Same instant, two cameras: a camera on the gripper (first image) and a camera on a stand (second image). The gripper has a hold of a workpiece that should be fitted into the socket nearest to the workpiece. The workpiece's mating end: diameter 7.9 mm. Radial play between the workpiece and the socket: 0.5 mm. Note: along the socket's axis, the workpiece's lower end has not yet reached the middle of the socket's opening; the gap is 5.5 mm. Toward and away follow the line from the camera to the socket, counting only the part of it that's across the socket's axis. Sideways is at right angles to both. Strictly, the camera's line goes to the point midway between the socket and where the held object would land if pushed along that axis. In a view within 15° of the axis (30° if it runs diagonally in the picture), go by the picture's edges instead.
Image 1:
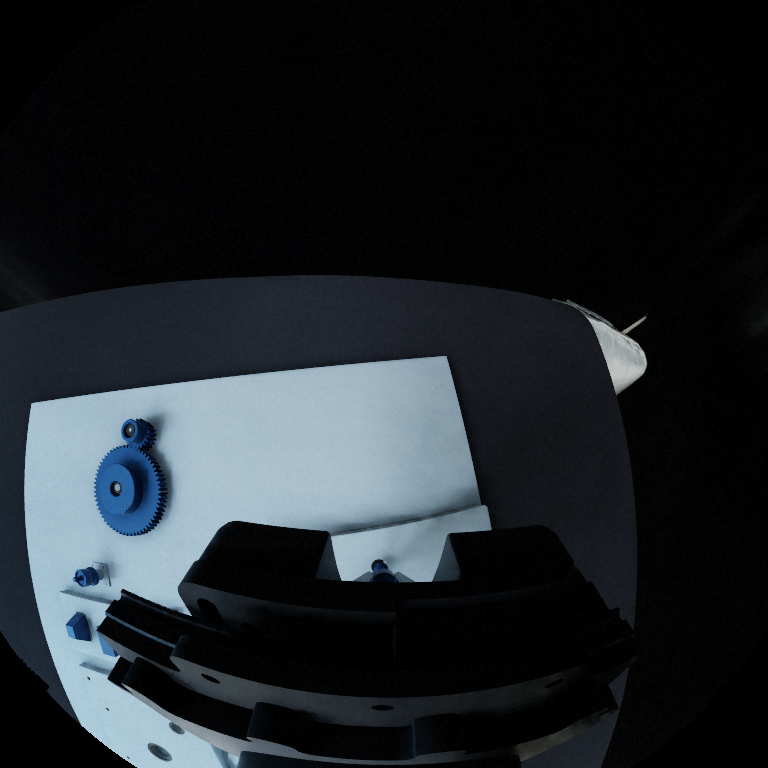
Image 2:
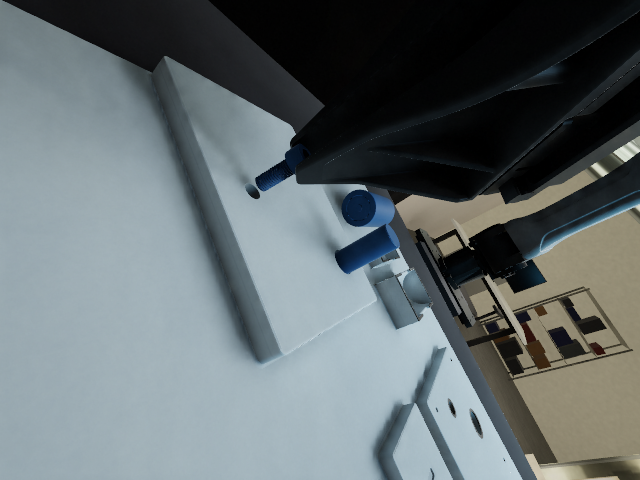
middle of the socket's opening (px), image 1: (379, 566)
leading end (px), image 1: (380, 568)
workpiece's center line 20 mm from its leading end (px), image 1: (383, 579)
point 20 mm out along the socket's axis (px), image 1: (384, 573)
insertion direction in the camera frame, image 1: [-0.15, 0.37, 0.92]
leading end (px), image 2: (260, 184)
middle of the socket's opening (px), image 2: (252, 191)
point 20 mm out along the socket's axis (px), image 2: (281, 167)
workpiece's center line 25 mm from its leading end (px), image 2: (302, 158)
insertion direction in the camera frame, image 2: [-0.76, 0.47, 0.45]
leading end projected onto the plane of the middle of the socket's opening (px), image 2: (252, 190)
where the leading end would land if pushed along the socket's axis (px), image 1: (379, 566)
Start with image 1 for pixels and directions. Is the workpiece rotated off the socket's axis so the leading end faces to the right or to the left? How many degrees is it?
right, 5 deg
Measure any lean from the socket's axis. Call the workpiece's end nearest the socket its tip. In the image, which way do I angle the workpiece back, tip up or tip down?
Tip down
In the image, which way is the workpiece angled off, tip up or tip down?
Tip up
